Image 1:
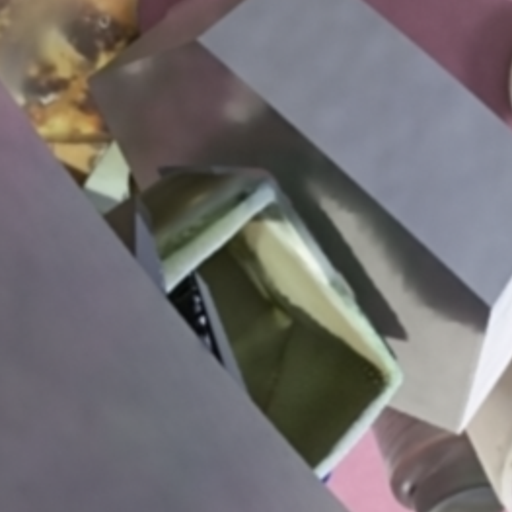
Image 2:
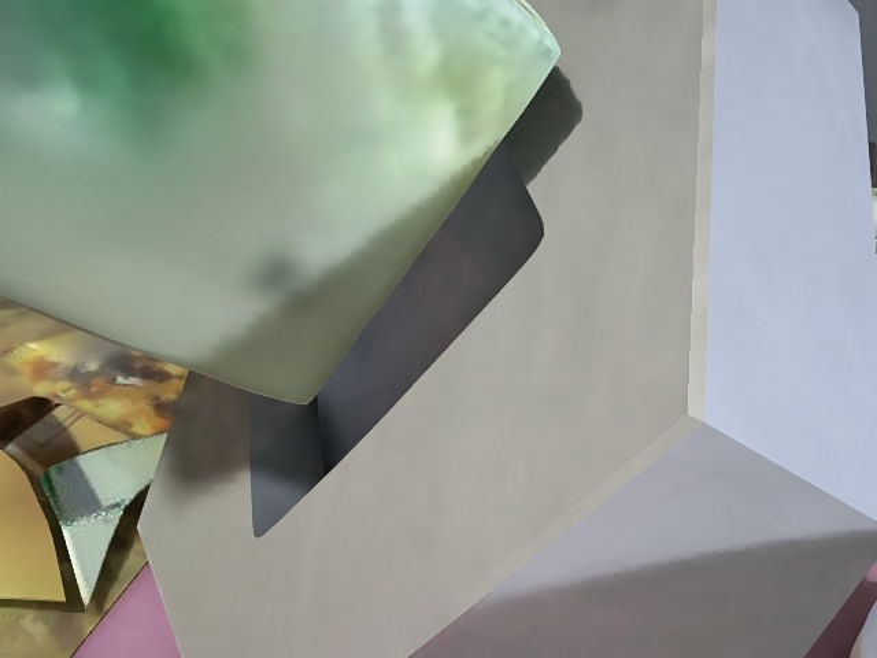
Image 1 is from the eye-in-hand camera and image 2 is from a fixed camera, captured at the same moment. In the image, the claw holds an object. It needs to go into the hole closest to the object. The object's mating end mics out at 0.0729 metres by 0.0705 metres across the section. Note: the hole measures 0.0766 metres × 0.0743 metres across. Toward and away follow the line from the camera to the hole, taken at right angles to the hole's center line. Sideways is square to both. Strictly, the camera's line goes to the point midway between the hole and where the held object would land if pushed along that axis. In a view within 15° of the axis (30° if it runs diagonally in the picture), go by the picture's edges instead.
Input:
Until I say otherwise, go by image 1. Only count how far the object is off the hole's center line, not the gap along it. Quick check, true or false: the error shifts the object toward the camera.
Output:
True

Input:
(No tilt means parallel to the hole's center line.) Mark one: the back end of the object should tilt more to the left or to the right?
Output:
right

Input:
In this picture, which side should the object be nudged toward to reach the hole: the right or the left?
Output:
It should be nudged toward the left.

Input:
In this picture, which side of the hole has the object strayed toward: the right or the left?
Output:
It has strayed toward the right.

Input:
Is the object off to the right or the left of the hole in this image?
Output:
The right

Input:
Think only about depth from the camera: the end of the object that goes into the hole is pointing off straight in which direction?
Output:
Toward the camera
